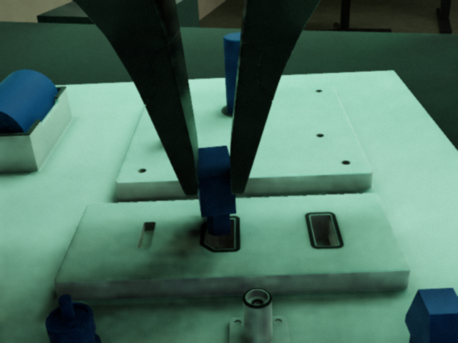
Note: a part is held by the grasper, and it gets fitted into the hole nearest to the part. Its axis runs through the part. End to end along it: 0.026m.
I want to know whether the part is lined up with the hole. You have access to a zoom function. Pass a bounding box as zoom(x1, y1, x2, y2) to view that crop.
zoom(160, 150, 290, 280)
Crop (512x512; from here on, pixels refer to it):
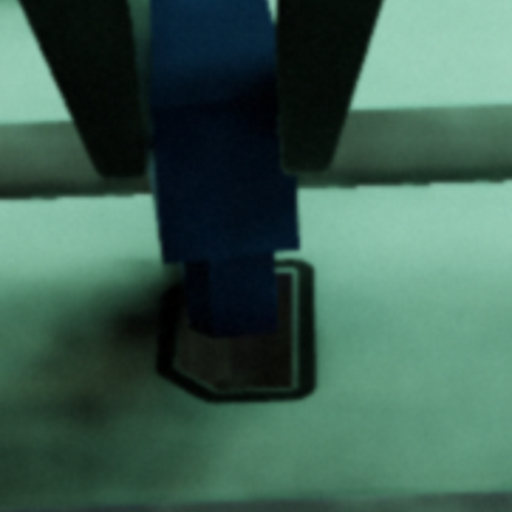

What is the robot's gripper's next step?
Move the part 0.8 mm right and 6.2 mm towards the camera. Then push it straight in.
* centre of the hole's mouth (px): [237, 328]
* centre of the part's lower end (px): [224, 285]
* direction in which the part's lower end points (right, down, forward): [0.04, 0.87, 0.50]

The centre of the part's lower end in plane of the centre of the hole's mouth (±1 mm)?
yes
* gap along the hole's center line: 0.8 mm
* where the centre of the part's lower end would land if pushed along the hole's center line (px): [225, 291]
